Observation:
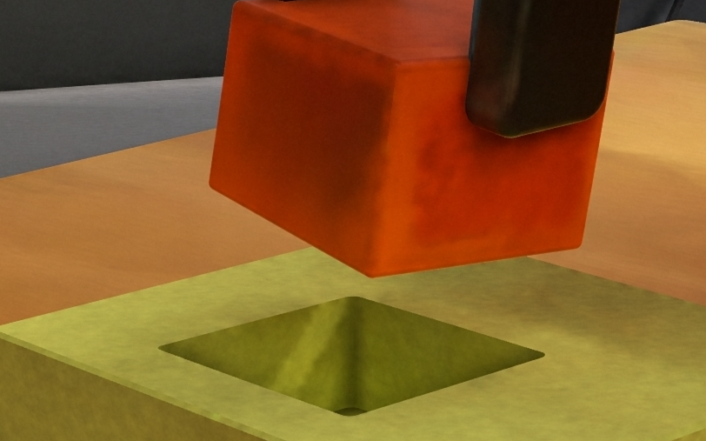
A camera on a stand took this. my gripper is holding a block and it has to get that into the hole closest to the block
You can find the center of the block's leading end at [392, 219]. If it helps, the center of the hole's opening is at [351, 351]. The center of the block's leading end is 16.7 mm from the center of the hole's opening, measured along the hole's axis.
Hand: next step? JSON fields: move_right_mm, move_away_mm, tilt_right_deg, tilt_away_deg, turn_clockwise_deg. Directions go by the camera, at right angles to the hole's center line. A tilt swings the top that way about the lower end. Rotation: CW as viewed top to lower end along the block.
{"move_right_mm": -5.3, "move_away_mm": -6.8, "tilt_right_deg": -6, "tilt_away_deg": 3, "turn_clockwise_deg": -7}

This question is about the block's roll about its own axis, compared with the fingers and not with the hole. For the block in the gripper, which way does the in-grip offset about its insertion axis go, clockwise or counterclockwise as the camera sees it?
clockwise
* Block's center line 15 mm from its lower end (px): [406, 113]
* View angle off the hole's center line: 72 deg
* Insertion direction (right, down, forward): [0.00, 0.95, 0.30]
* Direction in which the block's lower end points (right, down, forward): [-0.11, 0.93, 0.36]
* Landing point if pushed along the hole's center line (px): [390, 336]
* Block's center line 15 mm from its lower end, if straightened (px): [394, 111]
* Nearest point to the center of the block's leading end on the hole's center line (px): [352, 232]
